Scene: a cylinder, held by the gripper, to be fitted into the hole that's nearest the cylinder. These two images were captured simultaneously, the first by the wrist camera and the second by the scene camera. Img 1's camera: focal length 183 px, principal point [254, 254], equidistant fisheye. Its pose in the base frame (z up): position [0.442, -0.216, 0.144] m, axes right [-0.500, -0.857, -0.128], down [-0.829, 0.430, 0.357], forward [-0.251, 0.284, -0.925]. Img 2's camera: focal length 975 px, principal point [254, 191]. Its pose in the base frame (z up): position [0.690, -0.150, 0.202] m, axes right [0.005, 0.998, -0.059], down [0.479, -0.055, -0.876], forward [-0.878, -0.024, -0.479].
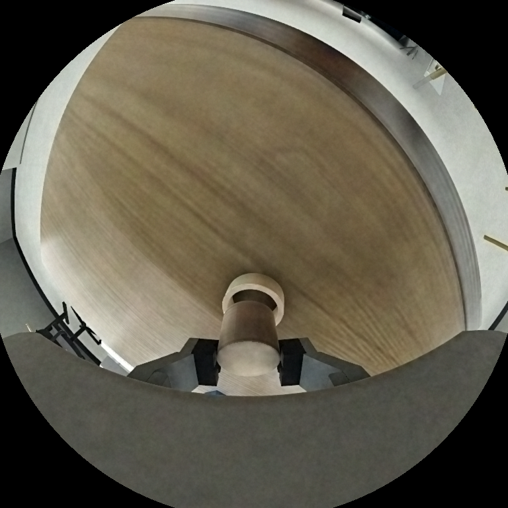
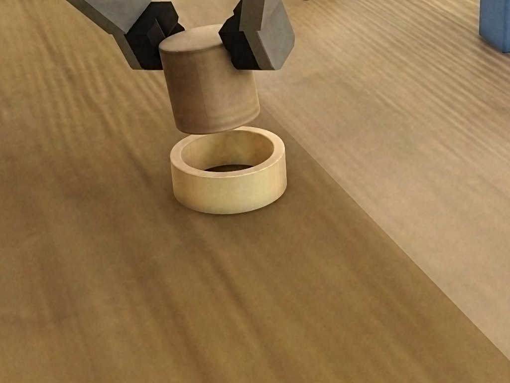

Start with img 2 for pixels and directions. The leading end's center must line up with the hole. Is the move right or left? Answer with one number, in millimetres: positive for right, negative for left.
+2.2
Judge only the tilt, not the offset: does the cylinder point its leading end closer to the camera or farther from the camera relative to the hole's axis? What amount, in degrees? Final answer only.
5° closer
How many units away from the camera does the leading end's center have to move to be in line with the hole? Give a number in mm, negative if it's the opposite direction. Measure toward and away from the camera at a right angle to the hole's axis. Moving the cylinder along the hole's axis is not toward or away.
+3.6
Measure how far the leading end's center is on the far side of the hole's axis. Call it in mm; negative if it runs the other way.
-3.6
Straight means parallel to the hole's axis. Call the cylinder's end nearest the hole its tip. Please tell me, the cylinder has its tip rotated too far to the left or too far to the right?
Too far to the right.
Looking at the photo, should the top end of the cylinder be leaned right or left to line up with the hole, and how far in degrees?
Right, 6°
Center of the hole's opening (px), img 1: [252, 310]
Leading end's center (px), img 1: [249, 320]
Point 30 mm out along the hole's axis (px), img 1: [244, 346]
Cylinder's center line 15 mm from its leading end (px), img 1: [248, 339]
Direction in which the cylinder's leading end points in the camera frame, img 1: [-0.01, -0.37, 0.93]
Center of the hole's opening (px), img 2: [227, 150]
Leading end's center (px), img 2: [218, 119]
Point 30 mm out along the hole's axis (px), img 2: [220, 69]
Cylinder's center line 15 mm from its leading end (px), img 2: [209, 77]
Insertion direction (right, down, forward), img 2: [0.06, 0.88, 0.48]
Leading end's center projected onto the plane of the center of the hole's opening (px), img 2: [221, 155]
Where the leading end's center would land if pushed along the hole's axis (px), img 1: [252, 305]
